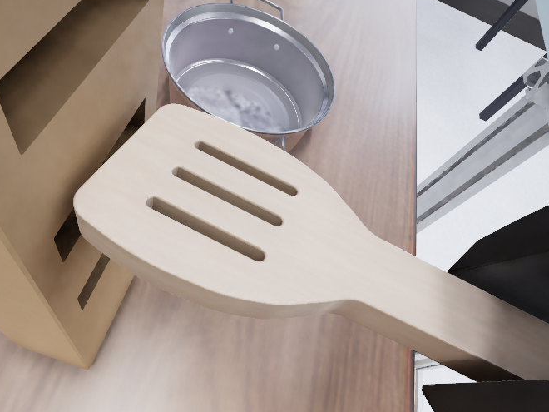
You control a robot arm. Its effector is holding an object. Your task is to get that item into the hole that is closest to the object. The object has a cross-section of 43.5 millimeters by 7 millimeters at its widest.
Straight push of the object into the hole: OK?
No. Tilt the object's tail end 4 degrees toward the top of the picture and 7 degrees to the far side, pivoting on its leading end. Twist it 3 degrees counterclockwise, as seen from its tail end. Shift the object 4.1 mm toward the bottom of the picture and 5.6 mm to the far side. Then slide it straight in.

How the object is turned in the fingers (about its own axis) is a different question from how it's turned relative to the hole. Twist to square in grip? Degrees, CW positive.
-10°

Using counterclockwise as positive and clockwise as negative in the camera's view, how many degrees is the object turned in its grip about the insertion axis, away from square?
-10°

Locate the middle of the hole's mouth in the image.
[107, 174]

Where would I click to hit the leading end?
[121, 158]

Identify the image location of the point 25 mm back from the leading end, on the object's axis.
[228, 212]

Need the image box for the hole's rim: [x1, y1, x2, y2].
[53, 96, 145, 263]

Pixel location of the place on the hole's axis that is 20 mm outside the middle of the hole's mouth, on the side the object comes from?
[188, 207]

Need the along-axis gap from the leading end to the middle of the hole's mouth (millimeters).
4.0 mm

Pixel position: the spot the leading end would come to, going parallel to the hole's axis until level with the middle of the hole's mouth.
[103, 151]
